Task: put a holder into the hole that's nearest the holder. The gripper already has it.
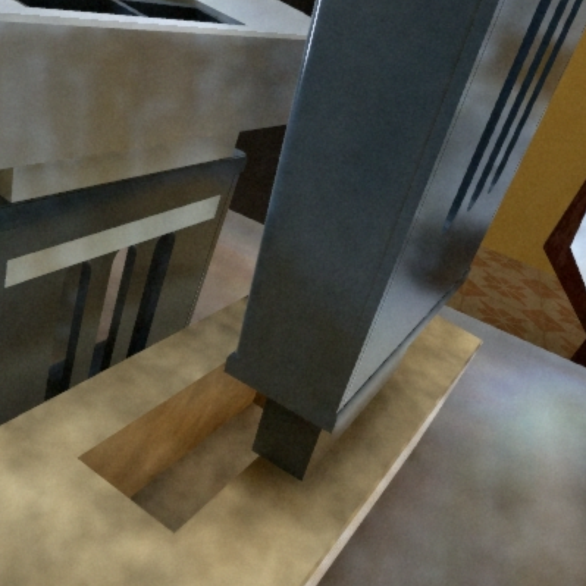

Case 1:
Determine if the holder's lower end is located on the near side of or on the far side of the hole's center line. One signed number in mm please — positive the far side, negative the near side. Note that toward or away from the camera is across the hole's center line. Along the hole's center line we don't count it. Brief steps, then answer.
Bottom at (333, 404), hole at (240, 405)
Gap along the axis ≈ 2.0 mm
Pushed straight in, it lands at (328, 413)
Its miss has a component of 27.9 px to the far side
Scale that way ≈ 3.59 px/mm
Offset = 27.9 / 3.59 = 7.8 mm
So: 7.8
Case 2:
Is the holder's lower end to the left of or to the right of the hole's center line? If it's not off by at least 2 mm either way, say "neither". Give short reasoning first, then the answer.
Bottom at (333, 404), hole at (240, 405)
Gap along the axis ≈ 2.0 mm
Pushed straight in, it lands at (328, 413)
Its miss has a component of 84.0 px right
Scale that way ≈ 5.92 px/mm
Offset = 84.0 / 5.92 = 14.2 mm
So: right
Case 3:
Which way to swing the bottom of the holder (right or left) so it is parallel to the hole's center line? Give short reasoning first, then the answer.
Bottom at (333, 404)
50 mm back along its center line: (453, 94)
If it were straight, that would be at (485, 101)
The difference has a component of 33.6 px left
At about 8.41 px/mm, that's 33.6 / 8.41 = 4.0 mm
Its rear end leans asin(4.0 / 50) = 5° that way, so its bottom points right
So: left
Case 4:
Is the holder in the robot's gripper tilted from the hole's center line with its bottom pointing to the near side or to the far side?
far side
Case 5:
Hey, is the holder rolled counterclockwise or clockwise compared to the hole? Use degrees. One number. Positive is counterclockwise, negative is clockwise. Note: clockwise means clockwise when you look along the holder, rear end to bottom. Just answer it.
1
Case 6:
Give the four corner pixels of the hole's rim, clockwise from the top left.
(76, 457), (282, 325), (353, 369), (174, 533)
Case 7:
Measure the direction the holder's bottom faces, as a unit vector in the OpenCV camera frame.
[-0.20, 0.73, 0.65]
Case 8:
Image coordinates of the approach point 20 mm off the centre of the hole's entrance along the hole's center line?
(278, 303)
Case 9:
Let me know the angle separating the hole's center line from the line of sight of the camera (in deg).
51
